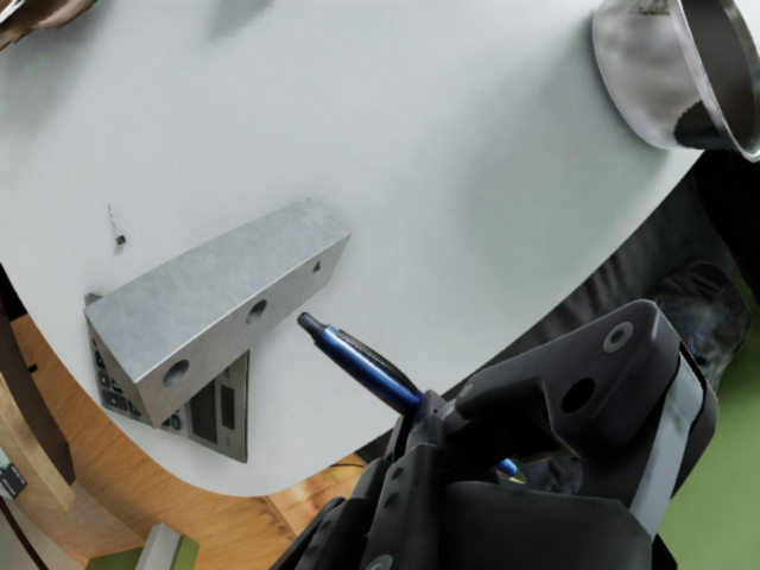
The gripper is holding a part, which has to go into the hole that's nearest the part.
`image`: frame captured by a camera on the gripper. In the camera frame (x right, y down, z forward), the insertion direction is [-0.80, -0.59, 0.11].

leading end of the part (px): (299, 315)
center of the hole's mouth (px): (256, 311)
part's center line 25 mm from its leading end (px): (349, 356)
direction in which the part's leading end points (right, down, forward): [-0.76, -0.64, -0.11]
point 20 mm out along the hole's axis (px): (295, 345)
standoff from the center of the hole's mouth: 13.2 mm
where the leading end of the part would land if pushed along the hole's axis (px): (274, 294)
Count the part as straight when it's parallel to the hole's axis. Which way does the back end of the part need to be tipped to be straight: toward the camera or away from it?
The back end needs to be tipped toward the camera.
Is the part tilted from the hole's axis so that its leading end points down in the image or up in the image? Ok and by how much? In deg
0.5° up
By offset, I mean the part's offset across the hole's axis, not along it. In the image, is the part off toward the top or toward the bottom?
Top
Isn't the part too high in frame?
Yes
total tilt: 13.2°
